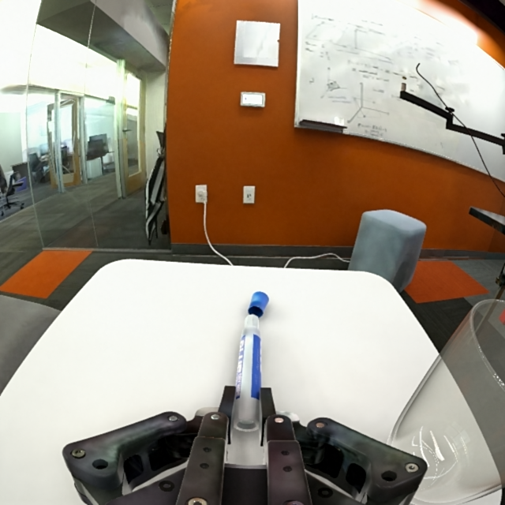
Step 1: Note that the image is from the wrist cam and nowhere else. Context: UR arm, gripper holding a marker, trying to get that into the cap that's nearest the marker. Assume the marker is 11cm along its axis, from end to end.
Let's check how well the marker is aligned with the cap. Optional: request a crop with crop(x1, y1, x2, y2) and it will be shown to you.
crop(210, 260, 310, 360)
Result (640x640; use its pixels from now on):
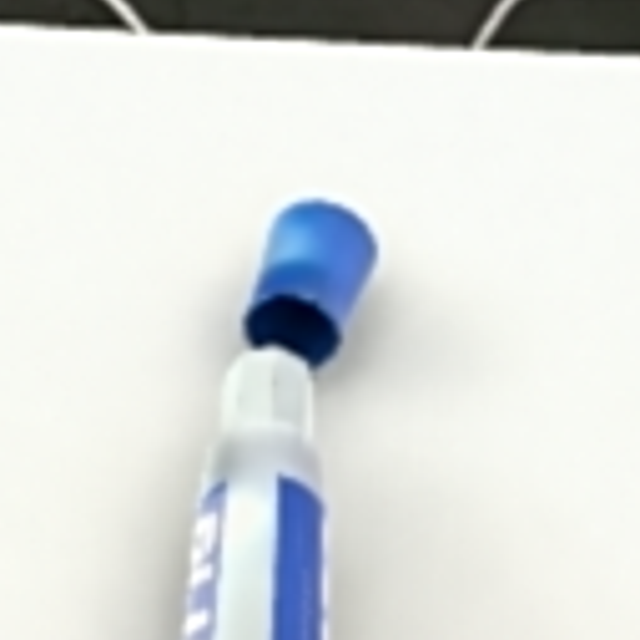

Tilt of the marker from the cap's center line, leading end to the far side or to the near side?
Far side

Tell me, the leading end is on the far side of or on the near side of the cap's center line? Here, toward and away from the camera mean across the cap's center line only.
Near side

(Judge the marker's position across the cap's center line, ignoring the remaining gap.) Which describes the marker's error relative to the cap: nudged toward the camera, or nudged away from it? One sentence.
It's nudged toward the camera.

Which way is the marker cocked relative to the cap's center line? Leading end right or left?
Left
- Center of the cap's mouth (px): x=291, y=331
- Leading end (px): x=269, y=382
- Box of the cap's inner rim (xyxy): [247, 294, 336, 367]
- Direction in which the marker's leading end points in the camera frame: [0.03, -0.36, 0.93]
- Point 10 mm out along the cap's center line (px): x=276, y=371
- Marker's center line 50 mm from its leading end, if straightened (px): x=172, y=636
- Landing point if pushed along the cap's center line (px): x=295, y=312
